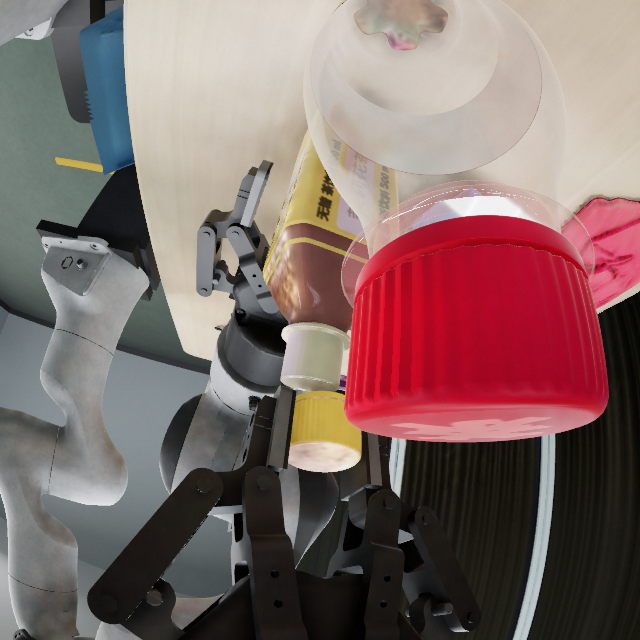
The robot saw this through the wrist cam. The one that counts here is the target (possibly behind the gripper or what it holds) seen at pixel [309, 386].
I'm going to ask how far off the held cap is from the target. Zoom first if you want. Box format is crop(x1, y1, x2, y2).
crop(250, 350, 410, 510)
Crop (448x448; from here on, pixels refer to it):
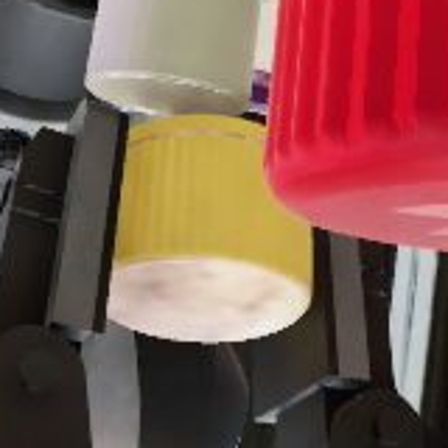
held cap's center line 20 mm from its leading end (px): [199, 291]
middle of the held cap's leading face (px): [205, 173]

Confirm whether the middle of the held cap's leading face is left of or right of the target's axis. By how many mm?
right, 7.7 mm
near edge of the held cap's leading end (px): [214, 113]
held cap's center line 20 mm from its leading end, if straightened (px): [187, 301]

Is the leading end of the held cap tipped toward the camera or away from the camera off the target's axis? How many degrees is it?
away, 23.1°
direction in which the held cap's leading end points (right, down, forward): [0.05, -0.66, 0.75]
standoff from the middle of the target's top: 10.0 mm
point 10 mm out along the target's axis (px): [156, 163]
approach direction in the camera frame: [0.14, -0.89, 0.43]
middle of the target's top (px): [165, 100]
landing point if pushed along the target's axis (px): [214, 111]

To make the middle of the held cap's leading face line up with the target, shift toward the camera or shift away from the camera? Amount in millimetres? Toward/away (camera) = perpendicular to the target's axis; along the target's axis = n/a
toward, 2.3 mm

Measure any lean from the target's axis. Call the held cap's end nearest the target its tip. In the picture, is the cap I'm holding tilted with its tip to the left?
Yes
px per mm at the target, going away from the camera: 1.5
